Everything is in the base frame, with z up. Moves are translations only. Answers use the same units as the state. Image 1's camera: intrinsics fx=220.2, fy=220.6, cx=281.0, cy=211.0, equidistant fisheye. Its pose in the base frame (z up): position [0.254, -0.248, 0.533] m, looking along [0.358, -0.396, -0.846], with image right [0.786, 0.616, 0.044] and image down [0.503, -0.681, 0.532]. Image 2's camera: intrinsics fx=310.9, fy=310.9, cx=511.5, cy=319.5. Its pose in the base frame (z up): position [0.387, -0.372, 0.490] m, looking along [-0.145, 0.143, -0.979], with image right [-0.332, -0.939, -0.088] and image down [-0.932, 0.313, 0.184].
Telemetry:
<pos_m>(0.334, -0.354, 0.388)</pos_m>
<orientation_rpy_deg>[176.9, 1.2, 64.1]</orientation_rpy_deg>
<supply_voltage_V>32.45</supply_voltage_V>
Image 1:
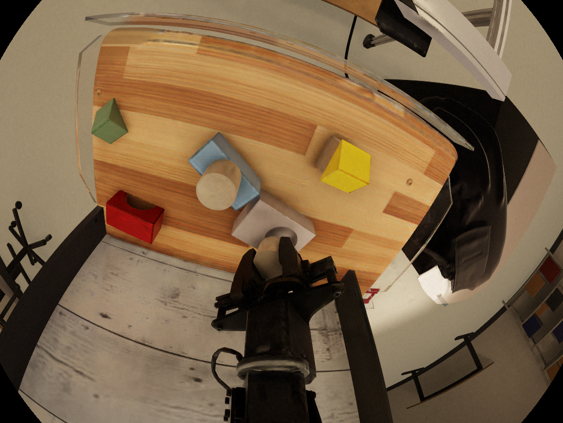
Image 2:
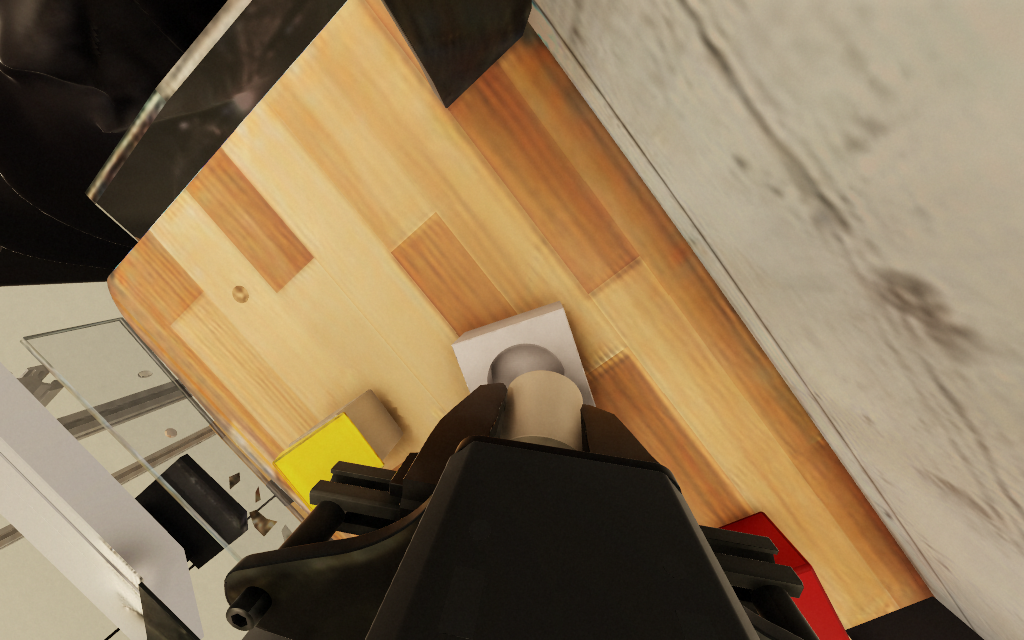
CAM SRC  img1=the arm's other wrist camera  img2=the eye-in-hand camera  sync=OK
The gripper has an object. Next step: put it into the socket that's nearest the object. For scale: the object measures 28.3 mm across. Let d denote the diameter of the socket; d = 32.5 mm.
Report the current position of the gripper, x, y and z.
(0.334, -0.354, 0.388)
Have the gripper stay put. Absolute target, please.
(0.334, -0.354, 0.388)
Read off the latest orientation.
[176.9, 1.2, 64.1]
